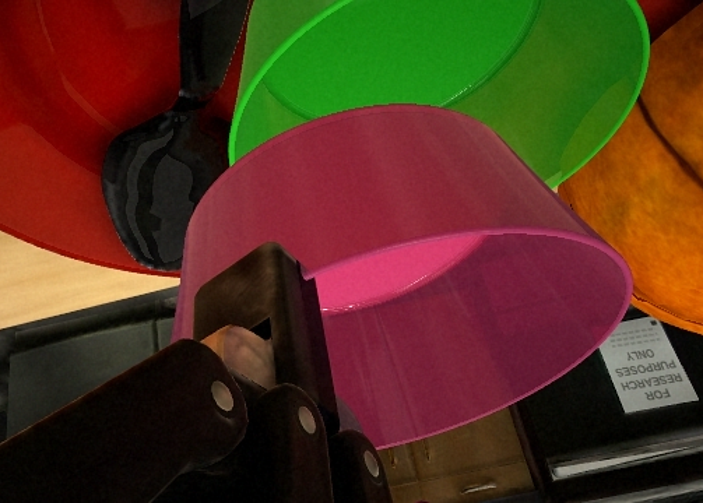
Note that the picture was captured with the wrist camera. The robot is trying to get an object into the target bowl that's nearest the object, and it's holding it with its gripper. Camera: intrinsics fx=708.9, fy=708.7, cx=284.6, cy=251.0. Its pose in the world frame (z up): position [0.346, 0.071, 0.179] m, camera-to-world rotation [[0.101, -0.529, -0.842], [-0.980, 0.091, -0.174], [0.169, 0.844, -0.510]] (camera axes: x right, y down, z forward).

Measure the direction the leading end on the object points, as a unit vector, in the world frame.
[-0.06, 0.03, -1.00]
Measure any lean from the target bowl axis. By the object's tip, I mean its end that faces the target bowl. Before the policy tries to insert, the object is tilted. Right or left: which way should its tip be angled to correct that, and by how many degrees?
Right, 3 degrees
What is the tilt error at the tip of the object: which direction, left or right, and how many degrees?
Left, 3°
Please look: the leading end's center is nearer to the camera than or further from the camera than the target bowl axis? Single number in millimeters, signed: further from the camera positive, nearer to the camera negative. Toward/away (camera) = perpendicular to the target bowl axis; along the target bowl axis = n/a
+6.0
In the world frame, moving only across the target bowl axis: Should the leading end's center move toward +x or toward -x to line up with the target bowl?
+x
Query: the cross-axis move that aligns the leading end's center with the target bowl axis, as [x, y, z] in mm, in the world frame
[17.5, -25.7, 0.0]
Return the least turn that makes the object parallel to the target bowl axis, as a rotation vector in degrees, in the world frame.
[-2, -3, 0]
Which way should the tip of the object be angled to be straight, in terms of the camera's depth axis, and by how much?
Toward the camera, 2°
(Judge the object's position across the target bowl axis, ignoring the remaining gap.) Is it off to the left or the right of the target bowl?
left
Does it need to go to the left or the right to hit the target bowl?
right
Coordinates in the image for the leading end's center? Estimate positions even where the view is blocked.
(349, 222)
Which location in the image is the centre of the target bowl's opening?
(434, 134)
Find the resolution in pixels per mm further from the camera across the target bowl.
2.1
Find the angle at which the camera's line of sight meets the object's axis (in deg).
56
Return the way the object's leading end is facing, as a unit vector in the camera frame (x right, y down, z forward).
[-0.20, -0.81, 0.55]
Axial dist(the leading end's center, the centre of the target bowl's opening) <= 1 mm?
no
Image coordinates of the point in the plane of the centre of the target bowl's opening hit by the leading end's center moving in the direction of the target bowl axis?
(337, 178)
